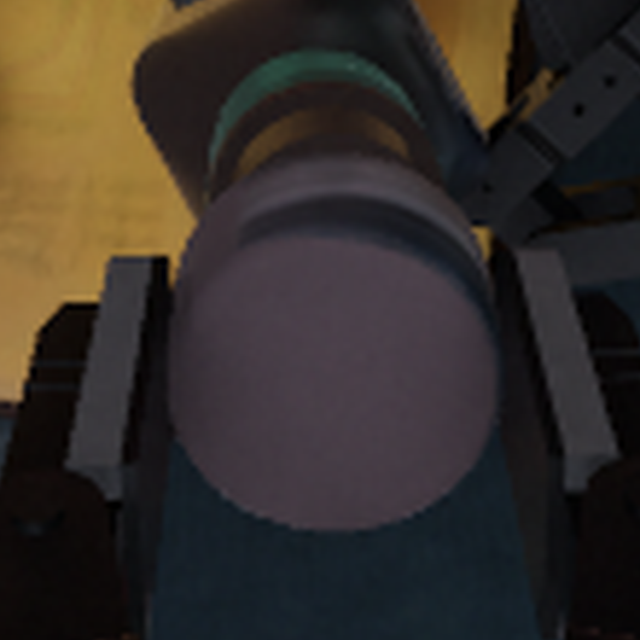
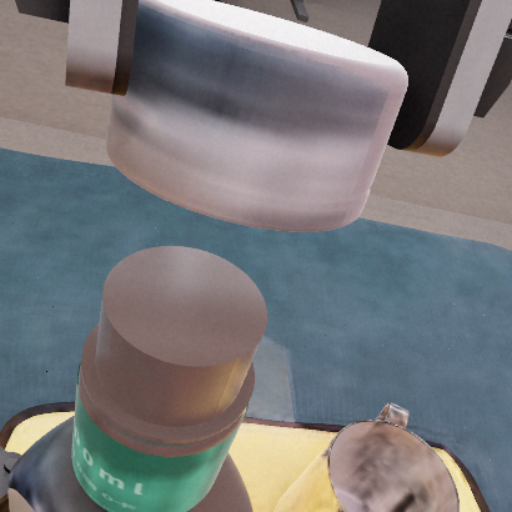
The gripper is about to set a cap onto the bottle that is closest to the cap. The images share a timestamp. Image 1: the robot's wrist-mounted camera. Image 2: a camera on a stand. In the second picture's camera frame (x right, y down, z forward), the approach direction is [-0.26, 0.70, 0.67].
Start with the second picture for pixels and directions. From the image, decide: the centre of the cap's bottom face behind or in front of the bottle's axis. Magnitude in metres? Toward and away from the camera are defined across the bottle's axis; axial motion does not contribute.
in front, 0.001 m
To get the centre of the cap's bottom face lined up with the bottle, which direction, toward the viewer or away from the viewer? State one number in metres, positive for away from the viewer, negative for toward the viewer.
+0.001
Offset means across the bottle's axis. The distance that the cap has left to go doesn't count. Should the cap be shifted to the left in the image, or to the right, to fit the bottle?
It should be shifted to the left.
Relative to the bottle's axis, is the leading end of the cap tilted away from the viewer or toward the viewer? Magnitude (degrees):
toward, 11°
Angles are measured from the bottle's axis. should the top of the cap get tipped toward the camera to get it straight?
yes
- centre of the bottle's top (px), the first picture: [335, 242]
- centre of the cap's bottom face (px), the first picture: [332, 296]
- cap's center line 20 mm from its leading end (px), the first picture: [335, 387]
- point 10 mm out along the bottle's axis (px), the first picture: [338, 263]
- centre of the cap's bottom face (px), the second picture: [237, 172]
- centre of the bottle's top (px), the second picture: [187, 299]
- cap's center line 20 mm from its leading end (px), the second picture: [272, 30]
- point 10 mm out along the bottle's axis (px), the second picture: [198, 260]
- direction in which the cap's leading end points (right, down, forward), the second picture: [-0.24, 0.82, 0.51]
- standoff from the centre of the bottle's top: 0.030 m
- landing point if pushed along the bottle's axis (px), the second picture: [197, 307]
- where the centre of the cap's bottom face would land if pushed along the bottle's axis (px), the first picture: [323, 229]
